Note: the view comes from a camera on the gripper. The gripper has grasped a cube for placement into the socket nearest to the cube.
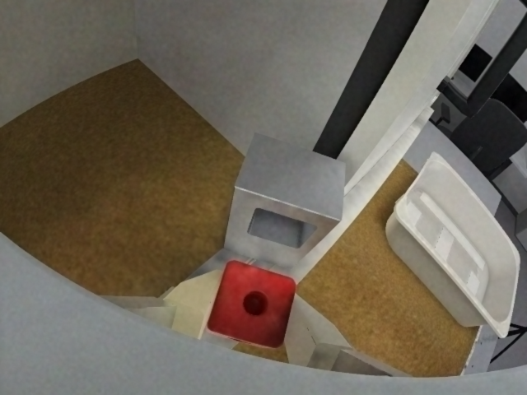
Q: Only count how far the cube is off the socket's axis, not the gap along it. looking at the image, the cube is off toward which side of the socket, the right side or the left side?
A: the left side

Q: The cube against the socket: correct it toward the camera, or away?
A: away

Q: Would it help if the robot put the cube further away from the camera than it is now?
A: Yes

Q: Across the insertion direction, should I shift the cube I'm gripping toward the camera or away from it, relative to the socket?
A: I should shift it away from the camera.
